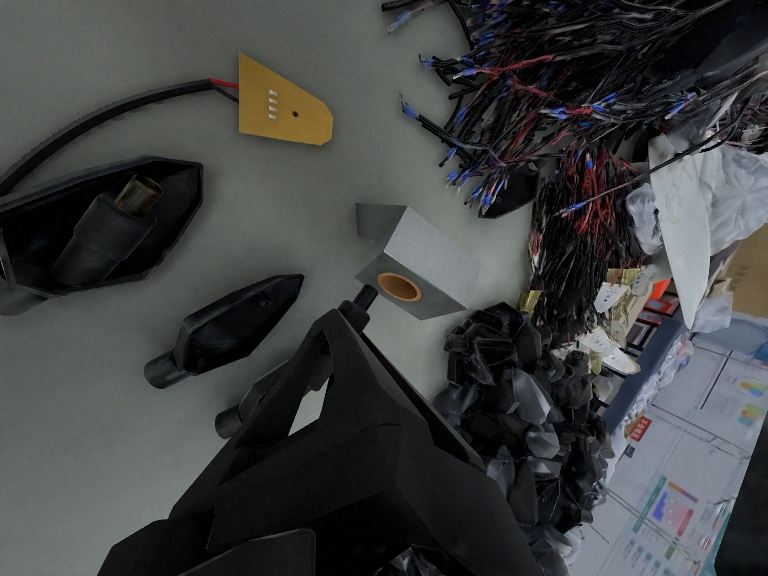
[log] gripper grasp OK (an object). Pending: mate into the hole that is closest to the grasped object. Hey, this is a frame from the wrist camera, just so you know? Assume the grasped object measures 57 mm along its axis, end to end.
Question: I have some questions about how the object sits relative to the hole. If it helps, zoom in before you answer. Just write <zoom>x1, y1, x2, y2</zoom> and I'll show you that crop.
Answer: <zoom>260, 210, 480, 430</zoom>
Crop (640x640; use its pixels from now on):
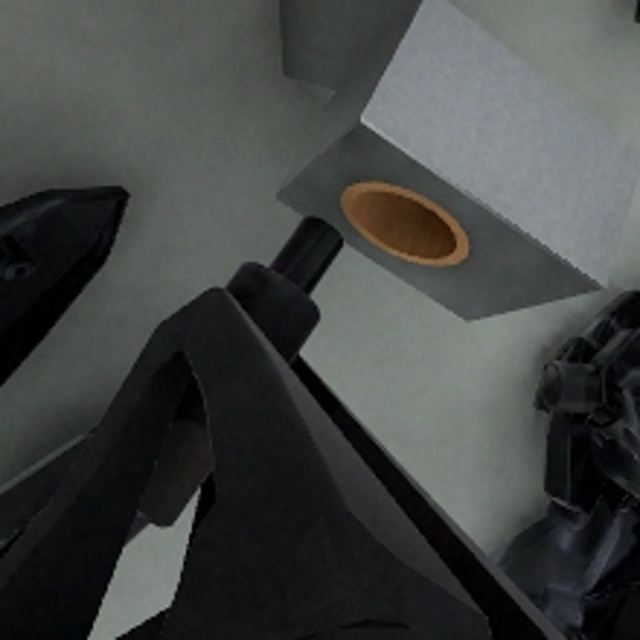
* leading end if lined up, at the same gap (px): [392, 251]
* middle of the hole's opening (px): [403, 226]
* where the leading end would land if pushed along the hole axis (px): [337, 205]
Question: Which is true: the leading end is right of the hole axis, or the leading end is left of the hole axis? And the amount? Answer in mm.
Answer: left, 13.0 mm
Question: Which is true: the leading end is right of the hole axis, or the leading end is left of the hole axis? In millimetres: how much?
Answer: left, 13.0 mm
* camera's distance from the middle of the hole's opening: 12.9 cm
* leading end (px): [325, 229]
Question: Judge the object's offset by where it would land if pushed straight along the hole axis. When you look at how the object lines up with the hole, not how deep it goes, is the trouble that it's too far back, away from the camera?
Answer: Yes
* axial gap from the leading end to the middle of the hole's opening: 5.6 mm
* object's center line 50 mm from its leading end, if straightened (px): [191, 485]
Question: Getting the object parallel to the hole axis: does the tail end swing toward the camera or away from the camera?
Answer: toward
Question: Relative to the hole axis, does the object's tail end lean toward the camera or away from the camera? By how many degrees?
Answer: away, 5 degrees
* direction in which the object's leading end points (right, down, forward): [0.53, -0.78, 0.35]
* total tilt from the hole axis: 9 degrees
